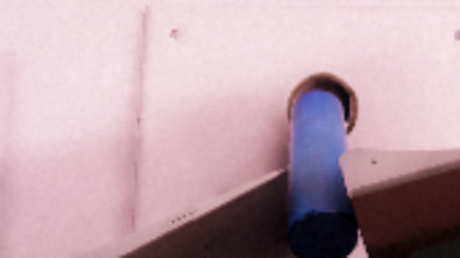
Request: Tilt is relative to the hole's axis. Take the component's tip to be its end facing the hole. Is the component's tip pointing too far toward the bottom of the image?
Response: No
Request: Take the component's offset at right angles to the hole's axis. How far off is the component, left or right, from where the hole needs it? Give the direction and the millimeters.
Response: 2 mm left
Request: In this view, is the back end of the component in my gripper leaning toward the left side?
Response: No
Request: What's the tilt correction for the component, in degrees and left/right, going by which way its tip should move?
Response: 1.8° right
